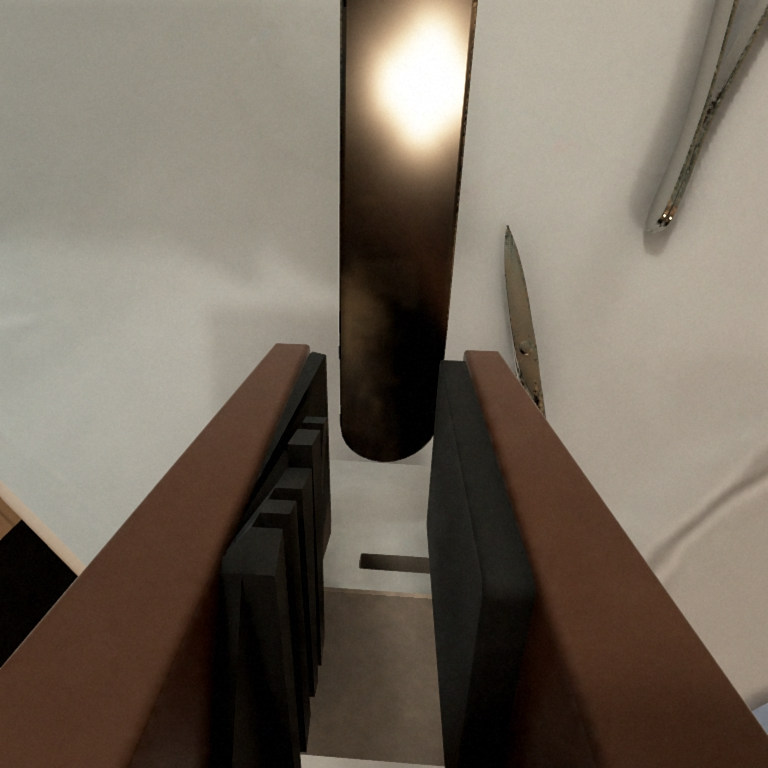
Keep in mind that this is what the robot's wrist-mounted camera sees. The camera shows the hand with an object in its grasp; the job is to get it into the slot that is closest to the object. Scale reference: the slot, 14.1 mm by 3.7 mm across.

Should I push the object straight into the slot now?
Not yet. Swing the object's tail end 14° away from the camera, pivoting on its leading end. Twist it 10° clockwise, as seen from its tail end. Move the object 4 mm right. Then push it straight in.
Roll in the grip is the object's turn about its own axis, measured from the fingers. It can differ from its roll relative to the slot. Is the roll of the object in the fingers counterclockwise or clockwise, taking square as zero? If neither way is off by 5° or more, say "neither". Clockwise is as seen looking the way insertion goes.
Counterclockwise
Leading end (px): (387, 456)
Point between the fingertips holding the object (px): (383, 445)
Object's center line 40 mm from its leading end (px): (401, 130)
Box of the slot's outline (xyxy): [358, 552, 456, 575]
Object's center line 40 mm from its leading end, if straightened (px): (402, 130)
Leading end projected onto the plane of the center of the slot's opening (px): (381, 563)
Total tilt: 14°
